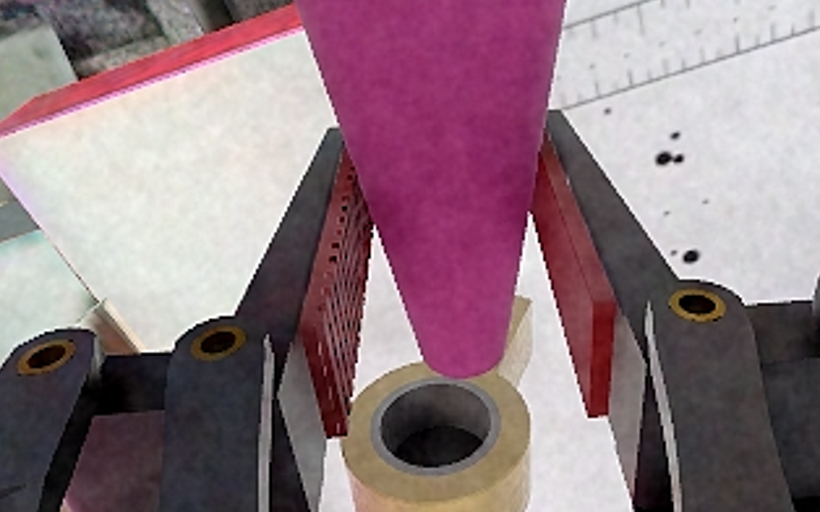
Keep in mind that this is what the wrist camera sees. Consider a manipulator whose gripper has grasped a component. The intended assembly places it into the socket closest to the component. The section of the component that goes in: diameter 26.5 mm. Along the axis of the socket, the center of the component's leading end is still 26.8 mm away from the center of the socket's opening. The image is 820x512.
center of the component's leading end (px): (463, 346)
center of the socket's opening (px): (435, 422)
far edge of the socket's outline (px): (432, 383)
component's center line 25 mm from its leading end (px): (455, 270)
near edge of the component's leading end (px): (467, 379)
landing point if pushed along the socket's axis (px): (468, 420)
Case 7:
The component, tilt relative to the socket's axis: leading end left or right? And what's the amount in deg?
1 deg right
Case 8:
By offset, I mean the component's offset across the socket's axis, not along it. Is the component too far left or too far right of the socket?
right
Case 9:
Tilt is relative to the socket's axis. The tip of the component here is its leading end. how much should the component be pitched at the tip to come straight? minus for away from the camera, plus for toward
+5°
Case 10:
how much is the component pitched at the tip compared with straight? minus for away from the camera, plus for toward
-5°
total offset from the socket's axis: 9.3 mm
